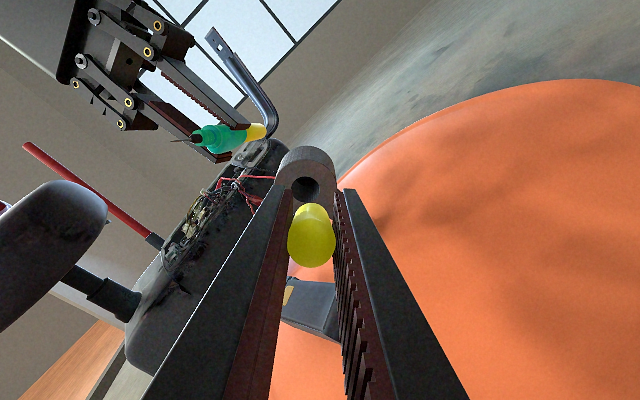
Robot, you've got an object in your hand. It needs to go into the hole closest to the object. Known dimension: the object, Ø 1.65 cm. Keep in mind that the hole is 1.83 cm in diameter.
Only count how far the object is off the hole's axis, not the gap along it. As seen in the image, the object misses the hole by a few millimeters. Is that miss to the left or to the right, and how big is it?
To the right, 4.4 mm

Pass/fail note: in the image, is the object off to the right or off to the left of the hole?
Off to the right

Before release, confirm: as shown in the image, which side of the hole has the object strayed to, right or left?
Right

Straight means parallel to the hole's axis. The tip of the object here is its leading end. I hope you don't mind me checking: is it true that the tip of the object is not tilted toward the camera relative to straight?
Yes

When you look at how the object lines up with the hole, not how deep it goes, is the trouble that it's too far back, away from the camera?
No

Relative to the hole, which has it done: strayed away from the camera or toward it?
toward
